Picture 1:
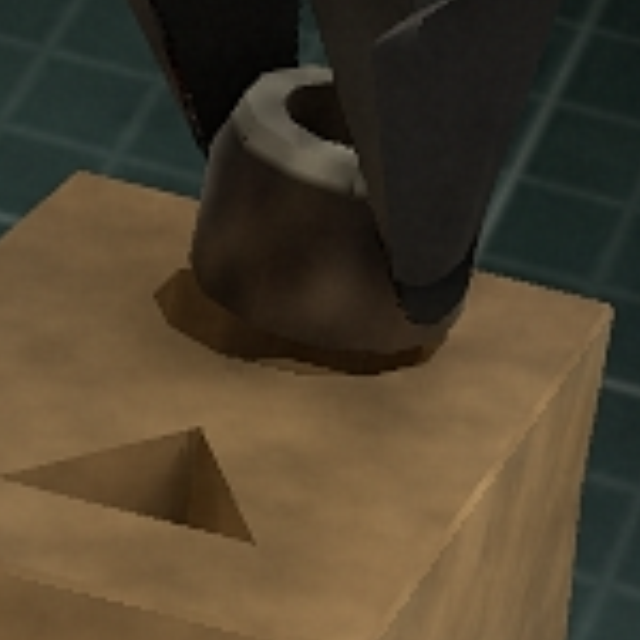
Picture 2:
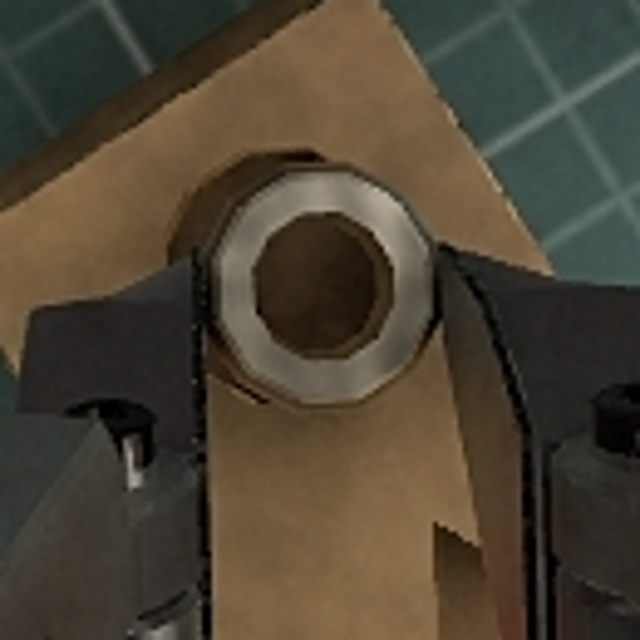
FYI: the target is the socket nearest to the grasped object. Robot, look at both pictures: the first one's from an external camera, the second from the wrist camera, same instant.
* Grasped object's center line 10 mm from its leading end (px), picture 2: (321, 286)
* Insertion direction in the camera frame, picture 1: [-0.21, 0.90, 0.37]
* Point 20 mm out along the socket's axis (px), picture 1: (342, 48)

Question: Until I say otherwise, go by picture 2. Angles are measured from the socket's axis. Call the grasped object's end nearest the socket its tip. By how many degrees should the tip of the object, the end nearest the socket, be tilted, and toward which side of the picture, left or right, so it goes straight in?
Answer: 5° to the right

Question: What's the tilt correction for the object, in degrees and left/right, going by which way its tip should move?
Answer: 5° right
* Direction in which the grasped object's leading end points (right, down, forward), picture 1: [-0.27, 0.87, 0.42]
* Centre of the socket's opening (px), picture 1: (301, 315)

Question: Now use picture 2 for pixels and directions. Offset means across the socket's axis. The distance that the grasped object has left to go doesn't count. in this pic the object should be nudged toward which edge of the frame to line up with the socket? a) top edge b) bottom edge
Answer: a

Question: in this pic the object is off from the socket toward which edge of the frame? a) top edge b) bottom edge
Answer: b
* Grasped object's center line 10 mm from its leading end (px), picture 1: (354, 157)
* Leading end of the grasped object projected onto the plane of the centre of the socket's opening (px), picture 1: (318, 334)
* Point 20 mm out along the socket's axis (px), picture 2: (267, 270)

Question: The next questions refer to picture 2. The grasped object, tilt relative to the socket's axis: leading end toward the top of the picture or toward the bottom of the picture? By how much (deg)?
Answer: 1° up
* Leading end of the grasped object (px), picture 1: (326, 286)
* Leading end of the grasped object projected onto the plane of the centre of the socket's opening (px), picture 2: (317, 286)
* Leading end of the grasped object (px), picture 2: (315, 285)
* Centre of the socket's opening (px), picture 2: (280, 273)

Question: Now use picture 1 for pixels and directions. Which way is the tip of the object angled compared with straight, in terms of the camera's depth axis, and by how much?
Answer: Away from the camera, 4°

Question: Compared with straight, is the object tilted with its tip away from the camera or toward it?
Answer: It's tilted with its tip away from the camera.
